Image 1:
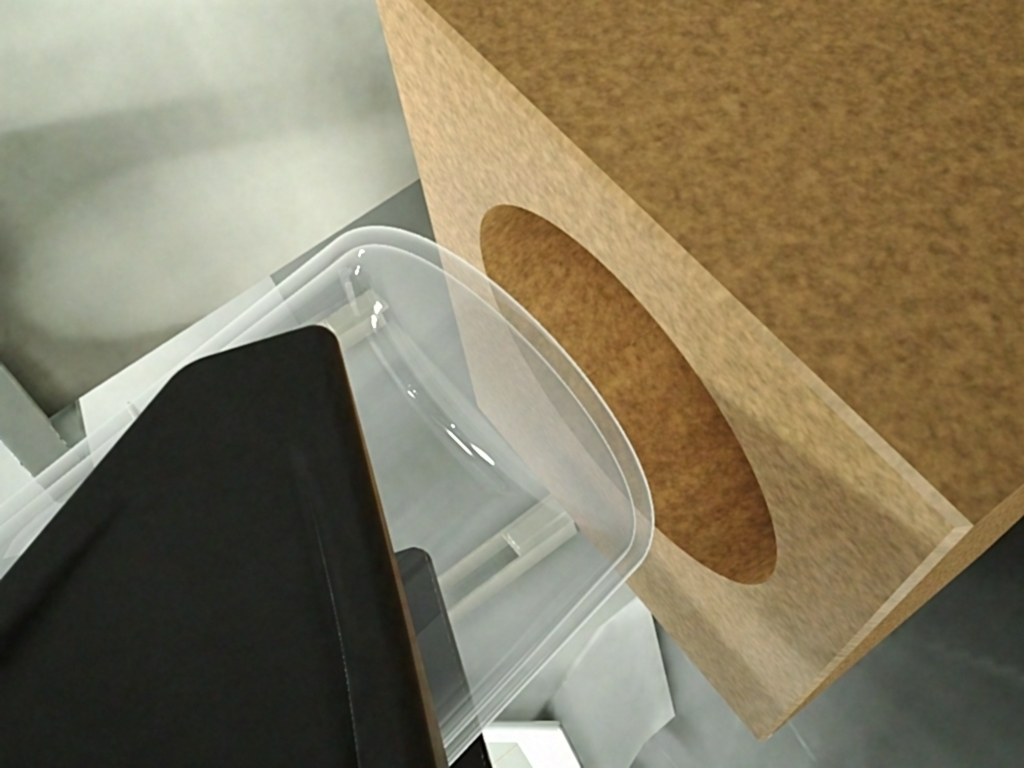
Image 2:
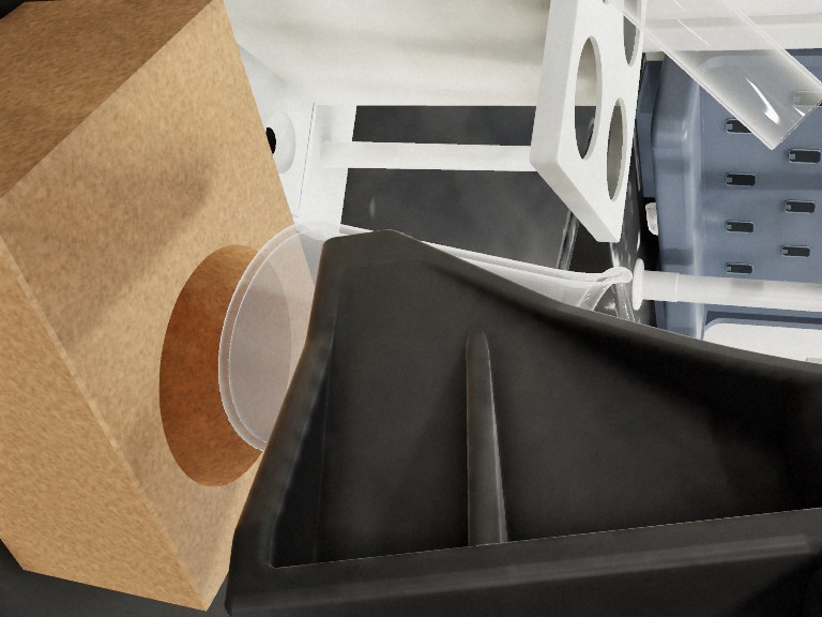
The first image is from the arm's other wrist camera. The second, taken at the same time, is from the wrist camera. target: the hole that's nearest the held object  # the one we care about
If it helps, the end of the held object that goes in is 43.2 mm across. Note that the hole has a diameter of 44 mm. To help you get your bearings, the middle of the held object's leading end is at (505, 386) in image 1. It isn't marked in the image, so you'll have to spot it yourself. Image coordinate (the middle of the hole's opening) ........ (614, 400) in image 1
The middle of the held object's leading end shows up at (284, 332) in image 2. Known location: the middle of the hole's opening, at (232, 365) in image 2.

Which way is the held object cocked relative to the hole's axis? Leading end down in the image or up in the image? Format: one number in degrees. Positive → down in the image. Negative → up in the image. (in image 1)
-7
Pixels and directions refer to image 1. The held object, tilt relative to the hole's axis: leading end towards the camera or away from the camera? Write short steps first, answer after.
Leading end at (505, 386)
10 mm back along its center line: (432, 452)
If it were straight, that would be at (423, 444)
The difference has a component of 1.2 px towards the camera
At about 1.23 px/mm, that's 1.2 / 1.23 = 1.0 mm
Its rear end leans asin(1.0 / 10) = 6° that way, so its leading end points away from the camera
=> Away
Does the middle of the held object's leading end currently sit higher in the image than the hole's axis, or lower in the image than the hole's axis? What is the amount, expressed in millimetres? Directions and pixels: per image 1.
7.4 mm higher
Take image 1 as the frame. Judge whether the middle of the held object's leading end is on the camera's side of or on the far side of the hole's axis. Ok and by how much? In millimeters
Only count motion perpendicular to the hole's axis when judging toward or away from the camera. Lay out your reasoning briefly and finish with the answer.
Image 1: leading end at (505, 386), hole at (614, 400)
Image 2: leading end at (284, 332), hole at (232, 365)
Let g be the gap along the axis, d the offset away from image 1's camera, and s the offset downward in image 1
s ≈ -7.4 mm
In image 1 it looks 8.0 mm out along the axis: 0.96 g + 0.28 d + 0.01 s = 8.0
In image 2 it looks -7.1 mm across the axis (down is positive): -0.9 d + 0.43 s = -7.1
Solving: g = 7.1 mm, d = 4.4 mm
=> 4.4 mm to the far side
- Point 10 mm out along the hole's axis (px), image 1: (533, 459)
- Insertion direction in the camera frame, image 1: [0.80, -0.57, 0.22]
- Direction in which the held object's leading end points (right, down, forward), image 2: [-0.88, -0.21, 0.43]
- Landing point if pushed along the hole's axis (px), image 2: (251, 329)
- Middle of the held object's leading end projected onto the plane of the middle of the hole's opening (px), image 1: (560, 347)
